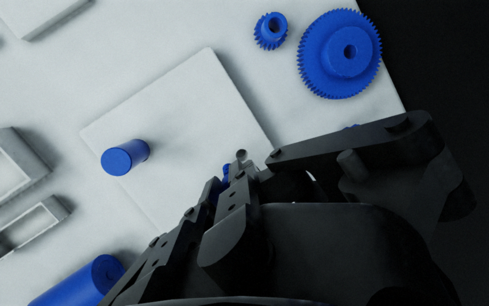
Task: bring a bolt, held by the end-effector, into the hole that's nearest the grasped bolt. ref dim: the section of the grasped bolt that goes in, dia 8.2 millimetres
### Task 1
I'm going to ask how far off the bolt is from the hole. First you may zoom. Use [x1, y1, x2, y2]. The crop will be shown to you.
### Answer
[180, 120, 280, 220]
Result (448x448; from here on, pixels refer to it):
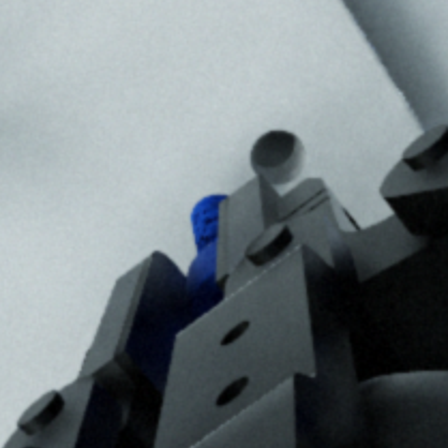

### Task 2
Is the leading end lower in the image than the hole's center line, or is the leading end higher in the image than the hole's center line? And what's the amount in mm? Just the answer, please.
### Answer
lower, 8 mm

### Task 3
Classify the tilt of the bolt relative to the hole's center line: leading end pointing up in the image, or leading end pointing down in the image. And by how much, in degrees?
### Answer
Unclear from this view: probably between 33° up and 3° down. I'd look again from closer, or from another side.

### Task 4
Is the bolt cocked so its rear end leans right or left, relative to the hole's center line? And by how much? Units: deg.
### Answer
Hard to tell from this view: somewhere between 14° left and 21° right. A closer look or another angle would help.
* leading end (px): [216, 215]

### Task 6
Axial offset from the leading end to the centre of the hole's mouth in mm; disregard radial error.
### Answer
Can't tell exactly when looking along the axis: probably 0 to 14 mm. A side view would settle it.
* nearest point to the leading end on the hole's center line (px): [283, 165]
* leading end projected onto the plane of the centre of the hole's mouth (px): [214, 206]
